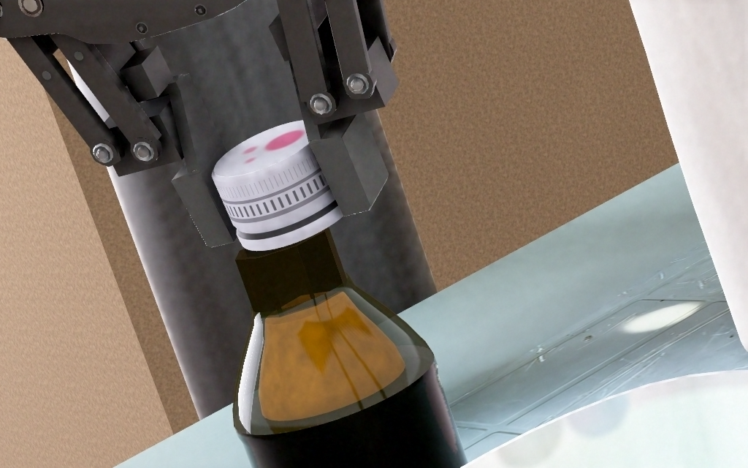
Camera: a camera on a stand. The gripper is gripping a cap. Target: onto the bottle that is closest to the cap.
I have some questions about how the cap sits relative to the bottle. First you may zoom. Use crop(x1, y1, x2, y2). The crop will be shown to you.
crop(180, 60, 420, 300)
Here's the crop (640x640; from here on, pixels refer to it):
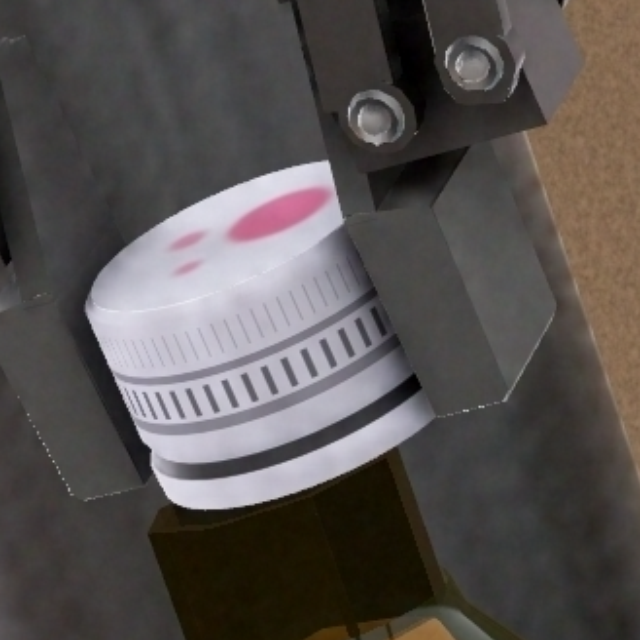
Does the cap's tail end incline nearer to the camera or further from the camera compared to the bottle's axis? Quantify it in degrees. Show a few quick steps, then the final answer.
Bottom at (318, 422)
10 mm back along its center line: (272, 321)
If it were straight, that would be at (280, 314)
The difference has a component of 2.8 px nearer to the camera
At about 1.86 px/mm, that's 2.8 / 1.86 = 1.5 mm
Its tail end leans asin(1.5 / 10) = 9° that way, so its bottom points further from the camera
So: nearer, 9°
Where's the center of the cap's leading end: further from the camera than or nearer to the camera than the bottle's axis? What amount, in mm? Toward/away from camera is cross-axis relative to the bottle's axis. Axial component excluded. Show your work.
Bottom at (318, 422), bottle at (270, 484)
Gap along the axis ≈ 5.0 mm
Pushed straight on, it lands at (336, 476)
Its miss has a component of 14.4 px nearer to the camera
Scale that way ≈ 2.2 px/mm
Offset = 14.4 / 2.2 = 6.5 mm
So: nearer, 6.5 mm
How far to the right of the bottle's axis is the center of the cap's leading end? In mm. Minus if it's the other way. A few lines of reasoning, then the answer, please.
Bottom at (318, 422), bottle at (270, 484)
Gap along the axis ≈ 5.0 mm
Pushed straight on, it lands at (336, 476)
Its miss has a component of 64.8 px to the right
Scale that way ≈ 11.49 px/mm
Offset = 64.8 / 11.49 = 5.6 mm
So: 5.6
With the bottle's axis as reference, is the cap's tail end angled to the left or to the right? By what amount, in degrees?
left, 5°
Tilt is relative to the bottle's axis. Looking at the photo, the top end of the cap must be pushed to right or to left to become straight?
right
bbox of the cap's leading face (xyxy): [163, 338, 473, 509]
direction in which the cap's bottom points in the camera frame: [0.37, 0.86, 0.35]
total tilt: 10°
